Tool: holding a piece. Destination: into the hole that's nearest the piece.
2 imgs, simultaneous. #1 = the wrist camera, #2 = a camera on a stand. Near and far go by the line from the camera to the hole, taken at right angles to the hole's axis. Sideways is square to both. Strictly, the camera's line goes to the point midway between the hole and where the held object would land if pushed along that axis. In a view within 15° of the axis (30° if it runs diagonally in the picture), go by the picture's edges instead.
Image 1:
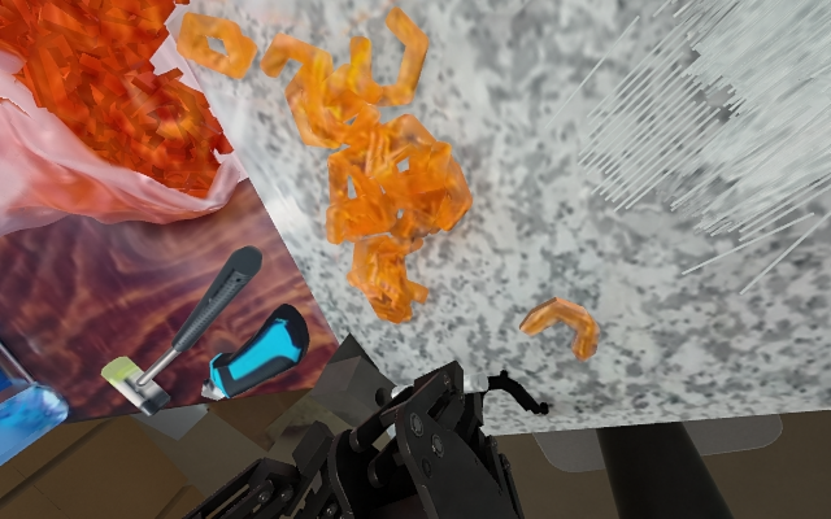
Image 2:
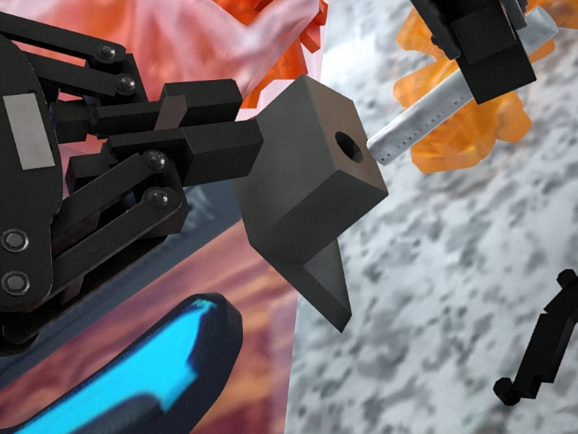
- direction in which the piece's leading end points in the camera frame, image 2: [-0.70, 0.55, 0.45]
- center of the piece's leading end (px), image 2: (377, 153)
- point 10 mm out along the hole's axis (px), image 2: (377, 123)
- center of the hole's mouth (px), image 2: (349, 147)
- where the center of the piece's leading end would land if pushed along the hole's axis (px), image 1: (390, 395)
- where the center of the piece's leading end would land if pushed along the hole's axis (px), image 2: (363, 165)
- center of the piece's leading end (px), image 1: (396, 394)
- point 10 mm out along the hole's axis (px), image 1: (395, 395)
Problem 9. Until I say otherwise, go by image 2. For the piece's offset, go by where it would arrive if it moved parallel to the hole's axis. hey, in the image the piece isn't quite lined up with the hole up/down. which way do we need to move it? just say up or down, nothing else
up
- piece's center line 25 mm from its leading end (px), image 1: (432, 389)
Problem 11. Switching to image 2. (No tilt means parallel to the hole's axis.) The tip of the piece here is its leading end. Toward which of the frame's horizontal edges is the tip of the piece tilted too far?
Toward the top edge
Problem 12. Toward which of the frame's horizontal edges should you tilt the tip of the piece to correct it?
Toward the bottom edge
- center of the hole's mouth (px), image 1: (382, 397)
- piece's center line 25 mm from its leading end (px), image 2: (452, 94)
